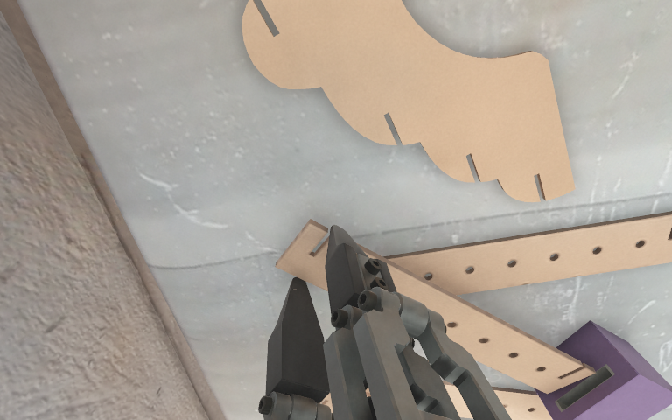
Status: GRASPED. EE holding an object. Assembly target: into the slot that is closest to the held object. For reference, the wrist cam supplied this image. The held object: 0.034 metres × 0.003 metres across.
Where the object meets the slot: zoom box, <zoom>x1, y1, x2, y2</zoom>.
<zoom>402, 150, 672, 420</zoom>
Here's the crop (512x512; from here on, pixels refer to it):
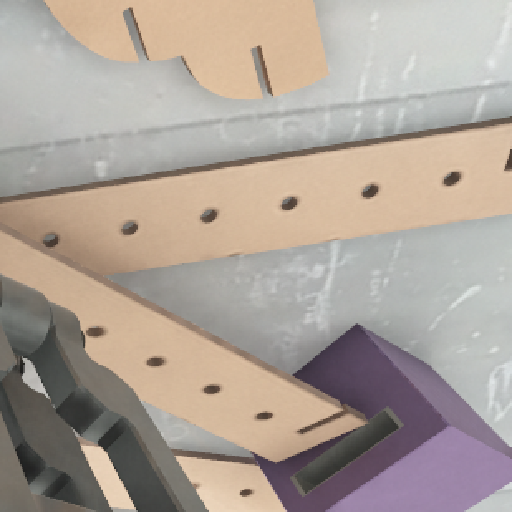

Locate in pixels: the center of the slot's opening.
(344, 452)

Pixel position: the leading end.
(318, 439)

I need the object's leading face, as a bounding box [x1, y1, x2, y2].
[272, 413, 368, 462]

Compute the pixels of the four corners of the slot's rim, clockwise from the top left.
(293, 475), (384, 409), (399, 427), (305, 494)

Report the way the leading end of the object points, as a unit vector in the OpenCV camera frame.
[0.84, 0.46, 0.28]

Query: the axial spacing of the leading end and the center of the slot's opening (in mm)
3.7 mm

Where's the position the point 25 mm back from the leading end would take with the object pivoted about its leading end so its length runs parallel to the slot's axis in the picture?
(266, 414)

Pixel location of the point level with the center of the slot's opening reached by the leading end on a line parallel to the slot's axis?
(325, 442)

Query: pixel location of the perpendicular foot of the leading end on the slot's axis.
(336, 449)

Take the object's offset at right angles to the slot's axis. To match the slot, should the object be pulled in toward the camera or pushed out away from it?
Pulled in

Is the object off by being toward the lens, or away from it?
Away from the lens, 6.4 mm.

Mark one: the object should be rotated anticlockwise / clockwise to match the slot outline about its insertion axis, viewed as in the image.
anticlockwise

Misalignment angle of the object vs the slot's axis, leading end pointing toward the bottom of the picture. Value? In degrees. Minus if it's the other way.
0

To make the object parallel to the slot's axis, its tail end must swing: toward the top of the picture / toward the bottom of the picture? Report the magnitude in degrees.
0 degrees
